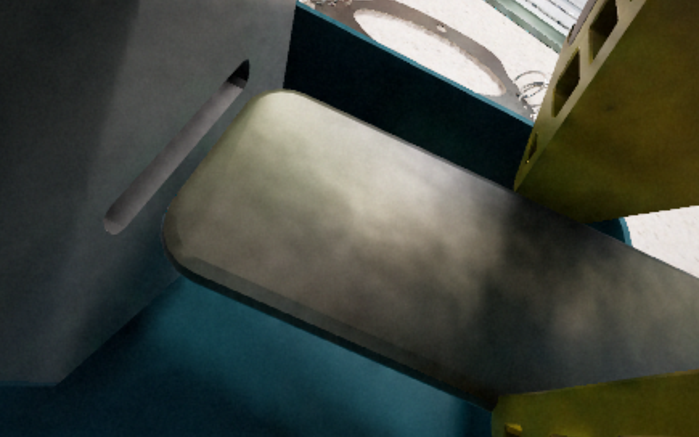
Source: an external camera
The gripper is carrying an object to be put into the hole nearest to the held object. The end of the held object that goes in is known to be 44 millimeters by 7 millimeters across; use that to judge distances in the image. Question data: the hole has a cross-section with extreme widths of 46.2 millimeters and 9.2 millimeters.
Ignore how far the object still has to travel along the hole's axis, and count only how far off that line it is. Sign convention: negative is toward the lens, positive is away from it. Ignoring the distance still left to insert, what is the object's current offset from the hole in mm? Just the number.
-4.4

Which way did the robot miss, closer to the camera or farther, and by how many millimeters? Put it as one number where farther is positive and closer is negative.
-4.4 mm

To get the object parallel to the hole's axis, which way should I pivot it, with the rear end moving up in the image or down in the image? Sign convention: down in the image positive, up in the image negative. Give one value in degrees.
+2

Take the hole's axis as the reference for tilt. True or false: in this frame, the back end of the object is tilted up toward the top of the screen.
True

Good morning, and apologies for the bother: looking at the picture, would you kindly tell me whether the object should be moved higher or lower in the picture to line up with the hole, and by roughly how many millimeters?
Higher, by 1.3 mm

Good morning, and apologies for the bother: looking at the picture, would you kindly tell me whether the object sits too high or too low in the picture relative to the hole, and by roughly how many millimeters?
Too low, by 1.3 mm

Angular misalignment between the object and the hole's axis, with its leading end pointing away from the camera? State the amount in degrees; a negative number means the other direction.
0

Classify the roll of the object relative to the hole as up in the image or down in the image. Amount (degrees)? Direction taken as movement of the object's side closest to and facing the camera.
0°

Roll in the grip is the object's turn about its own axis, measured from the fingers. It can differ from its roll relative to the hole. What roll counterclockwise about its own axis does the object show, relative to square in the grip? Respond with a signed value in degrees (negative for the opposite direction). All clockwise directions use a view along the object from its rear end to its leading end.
0
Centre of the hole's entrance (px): (190, 135)
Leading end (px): (210, 152)
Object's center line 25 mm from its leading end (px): (330, 207)
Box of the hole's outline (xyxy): [103, 60, 249, 233]
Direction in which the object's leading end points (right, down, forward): [-0.91, -0.42, -0.04]
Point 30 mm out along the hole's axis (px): (324, 201)
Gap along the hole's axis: 6.6 mm
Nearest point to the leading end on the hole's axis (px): (220, 150)
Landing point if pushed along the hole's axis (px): (178, 136)
